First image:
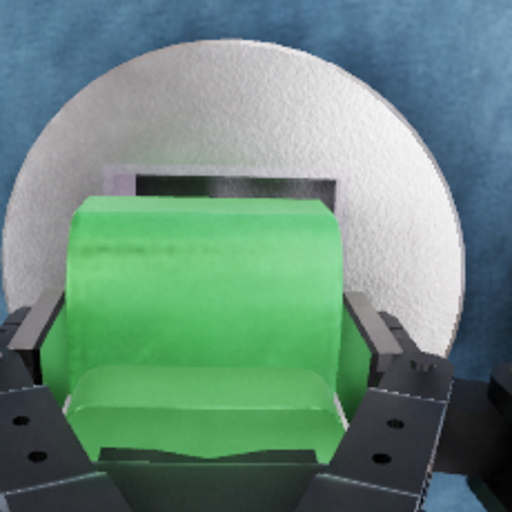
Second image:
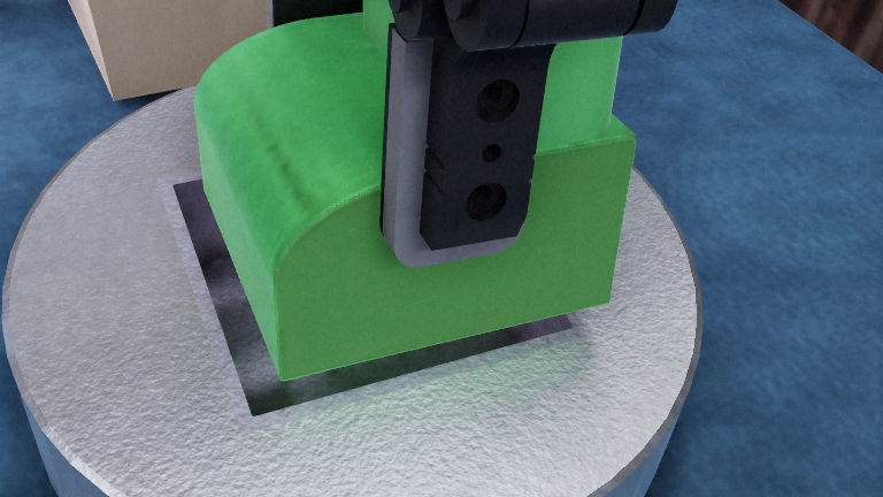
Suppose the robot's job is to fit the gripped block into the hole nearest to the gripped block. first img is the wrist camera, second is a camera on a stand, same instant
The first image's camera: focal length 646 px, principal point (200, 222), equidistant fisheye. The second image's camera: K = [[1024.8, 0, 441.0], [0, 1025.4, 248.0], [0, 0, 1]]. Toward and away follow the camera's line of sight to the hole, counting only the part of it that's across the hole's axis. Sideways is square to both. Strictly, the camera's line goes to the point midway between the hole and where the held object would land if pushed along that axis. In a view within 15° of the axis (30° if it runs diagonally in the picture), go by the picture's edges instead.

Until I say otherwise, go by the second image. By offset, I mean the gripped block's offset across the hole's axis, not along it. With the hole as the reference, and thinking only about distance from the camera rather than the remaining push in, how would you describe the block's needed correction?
Further from the camera
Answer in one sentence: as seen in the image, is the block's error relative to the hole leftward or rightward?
Its error is rightward.
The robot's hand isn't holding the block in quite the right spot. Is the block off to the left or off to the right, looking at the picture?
It's off to the right.
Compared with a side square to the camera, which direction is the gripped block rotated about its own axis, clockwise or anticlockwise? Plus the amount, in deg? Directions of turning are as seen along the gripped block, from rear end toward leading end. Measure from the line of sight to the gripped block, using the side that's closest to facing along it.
20° anticlockwise
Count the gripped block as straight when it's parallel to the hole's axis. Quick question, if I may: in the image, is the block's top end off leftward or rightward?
It is off 2° leftward.
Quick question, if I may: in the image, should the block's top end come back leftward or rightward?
It should come back 2° rightward.
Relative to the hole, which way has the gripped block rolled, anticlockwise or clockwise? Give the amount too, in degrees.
1° clockwise
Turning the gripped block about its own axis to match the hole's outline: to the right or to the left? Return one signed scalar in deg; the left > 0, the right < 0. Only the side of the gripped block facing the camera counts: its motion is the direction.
-1
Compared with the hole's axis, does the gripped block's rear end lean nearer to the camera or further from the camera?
further
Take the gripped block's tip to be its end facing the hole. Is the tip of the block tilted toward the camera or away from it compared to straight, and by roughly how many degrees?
Toward the camera, 9°
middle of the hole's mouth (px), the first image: (222, 287)
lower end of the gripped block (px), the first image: (202, 307)
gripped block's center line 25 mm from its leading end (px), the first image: (203, 342)
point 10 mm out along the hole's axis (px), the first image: (218, 298)
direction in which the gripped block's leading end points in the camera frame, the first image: [0.00, -0.22, 0.98]
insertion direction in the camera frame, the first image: [0.16, -0.19, 0.97]
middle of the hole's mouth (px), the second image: (363, 252)
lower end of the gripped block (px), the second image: (393, 244)
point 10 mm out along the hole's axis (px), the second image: (365, 217)
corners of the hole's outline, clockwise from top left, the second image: (172, 184), (446, 130), (574, 327), (252, 417)
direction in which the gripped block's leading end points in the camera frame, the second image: [-0.04, 0.81, 0.58]
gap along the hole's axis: 5.8 mm
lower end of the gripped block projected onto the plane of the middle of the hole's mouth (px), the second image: (392, 264)
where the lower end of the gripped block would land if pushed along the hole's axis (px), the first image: (205, 301)
